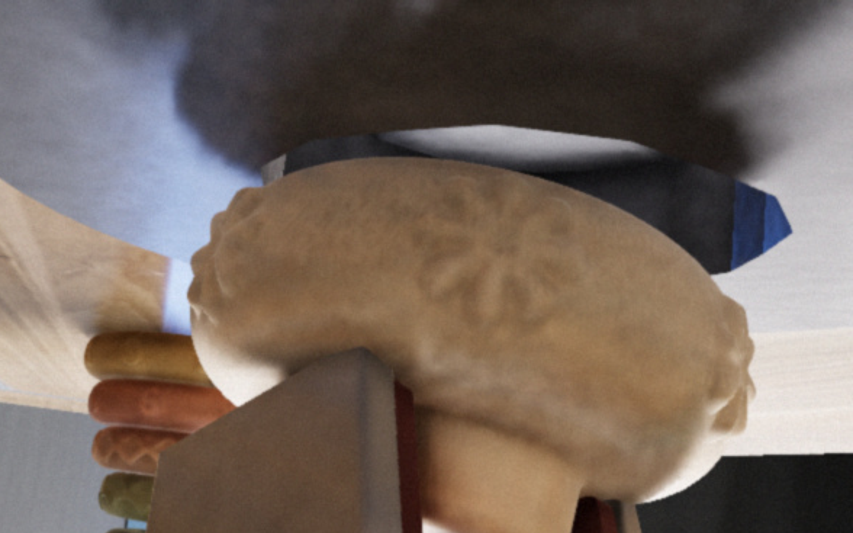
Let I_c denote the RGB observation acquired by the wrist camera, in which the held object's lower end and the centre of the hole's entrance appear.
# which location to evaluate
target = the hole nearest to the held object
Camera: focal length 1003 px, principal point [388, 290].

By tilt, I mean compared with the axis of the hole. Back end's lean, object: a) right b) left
b
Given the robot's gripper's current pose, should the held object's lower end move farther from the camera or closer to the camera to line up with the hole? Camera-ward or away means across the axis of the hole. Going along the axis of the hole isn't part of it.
Farther
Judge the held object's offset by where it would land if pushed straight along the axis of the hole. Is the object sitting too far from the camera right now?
No
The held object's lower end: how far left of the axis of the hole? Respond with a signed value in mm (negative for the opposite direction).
3.2
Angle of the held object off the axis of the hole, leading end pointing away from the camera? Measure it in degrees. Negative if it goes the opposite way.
11
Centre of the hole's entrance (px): [513, 224]
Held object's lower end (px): [477, 274]
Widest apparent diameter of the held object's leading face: 480 px
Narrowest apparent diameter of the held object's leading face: 203 px
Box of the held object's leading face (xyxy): [250, 142, 720, 365]
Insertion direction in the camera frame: [0.12, -0.97, 0.21]
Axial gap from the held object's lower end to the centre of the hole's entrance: 8.6 mm
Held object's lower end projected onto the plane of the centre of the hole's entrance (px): [485, 191]
